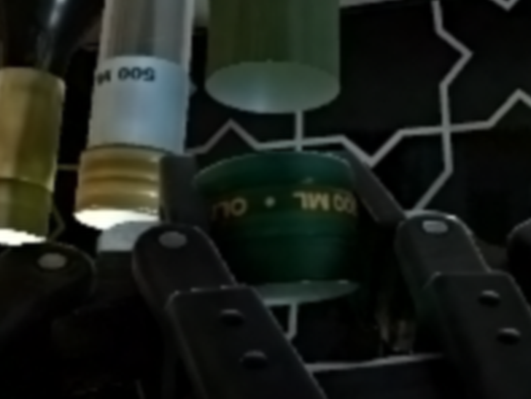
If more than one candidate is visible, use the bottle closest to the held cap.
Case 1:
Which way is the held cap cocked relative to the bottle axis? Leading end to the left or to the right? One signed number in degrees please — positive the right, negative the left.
-6.5
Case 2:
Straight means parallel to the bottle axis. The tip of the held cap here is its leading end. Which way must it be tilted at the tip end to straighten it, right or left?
right
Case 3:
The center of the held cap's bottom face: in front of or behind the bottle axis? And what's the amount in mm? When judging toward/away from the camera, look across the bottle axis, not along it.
behind, 9.3 mm
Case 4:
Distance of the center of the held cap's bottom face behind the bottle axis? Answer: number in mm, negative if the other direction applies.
9.3
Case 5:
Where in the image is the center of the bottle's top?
x=272, y=88
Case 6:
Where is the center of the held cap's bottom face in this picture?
x=272, y=174
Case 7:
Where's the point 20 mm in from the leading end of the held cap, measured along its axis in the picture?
x=279, y=278
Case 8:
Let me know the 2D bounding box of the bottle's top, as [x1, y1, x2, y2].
[204, 60, 340, 113]
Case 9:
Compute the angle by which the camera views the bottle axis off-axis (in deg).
67.5°
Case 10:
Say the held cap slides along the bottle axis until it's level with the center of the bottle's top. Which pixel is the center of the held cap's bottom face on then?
x=274, y=107
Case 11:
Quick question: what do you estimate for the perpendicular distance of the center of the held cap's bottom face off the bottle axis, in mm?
9.3 mm
